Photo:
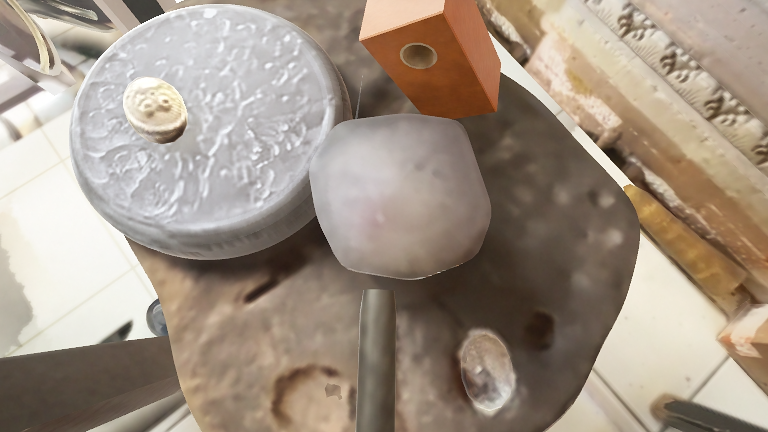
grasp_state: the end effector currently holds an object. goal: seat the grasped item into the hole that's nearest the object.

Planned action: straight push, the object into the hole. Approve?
Not yet. Tilt the object's tail end 8.1 deg to the left, pivoting on its leading end. Move the object 2 mm away from the viewer. Then slide it straight in.
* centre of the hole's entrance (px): (418, 56)
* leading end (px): (378, 290)
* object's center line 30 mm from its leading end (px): (375, 412)
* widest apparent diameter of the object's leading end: 32 px
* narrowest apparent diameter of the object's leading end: 2 px
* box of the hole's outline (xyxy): [402, 44, 434, 67]
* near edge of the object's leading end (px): (378, 289)
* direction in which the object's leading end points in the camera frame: [0.02, -0.97, 0.26]
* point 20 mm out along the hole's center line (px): (409, 109)
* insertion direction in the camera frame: [0.16, -0.95, 0.25]
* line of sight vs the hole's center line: 51.1 deg
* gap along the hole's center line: 77 mm
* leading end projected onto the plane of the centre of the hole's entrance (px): (417, 52)
